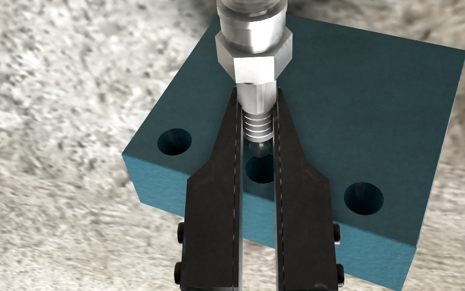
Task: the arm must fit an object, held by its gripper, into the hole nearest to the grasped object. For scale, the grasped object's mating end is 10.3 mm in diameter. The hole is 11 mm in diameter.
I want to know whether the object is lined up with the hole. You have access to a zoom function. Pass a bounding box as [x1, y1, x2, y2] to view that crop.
[140, 60, 310, 230]
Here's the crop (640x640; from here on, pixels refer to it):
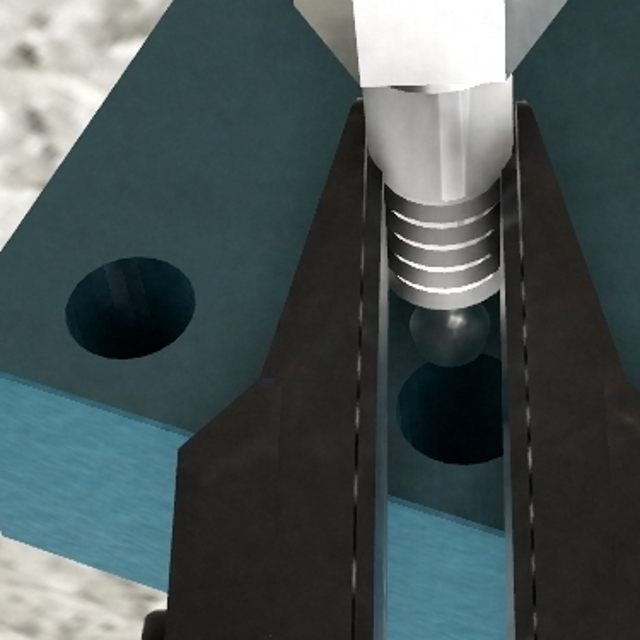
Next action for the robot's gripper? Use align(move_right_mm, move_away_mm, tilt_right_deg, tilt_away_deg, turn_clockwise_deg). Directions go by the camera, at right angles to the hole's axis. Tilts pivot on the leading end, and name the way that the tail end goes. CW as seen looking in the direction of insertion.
align(0.7, -4.8, -1, -1, 0)
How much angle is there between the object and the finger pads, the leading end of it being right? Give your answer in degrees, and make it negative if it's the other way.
2
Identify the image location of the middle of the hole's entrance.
[465, 407]
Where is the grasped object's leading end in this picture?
[450, 339]
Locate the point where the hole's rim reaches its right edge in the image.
[535, 402]
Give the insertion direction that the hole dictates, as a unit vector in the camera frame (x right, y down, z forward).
[0.09, 0.62, 0.78]
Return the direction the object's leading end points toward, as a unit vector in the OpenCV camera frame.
[0.07, 0.63, 0.77]
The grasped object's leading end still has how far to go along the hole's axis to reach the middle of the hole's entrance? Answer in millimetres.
2.8 mm
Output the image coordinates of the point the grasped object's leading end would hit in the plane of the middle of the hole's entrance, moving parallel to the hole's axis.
[452, 360]
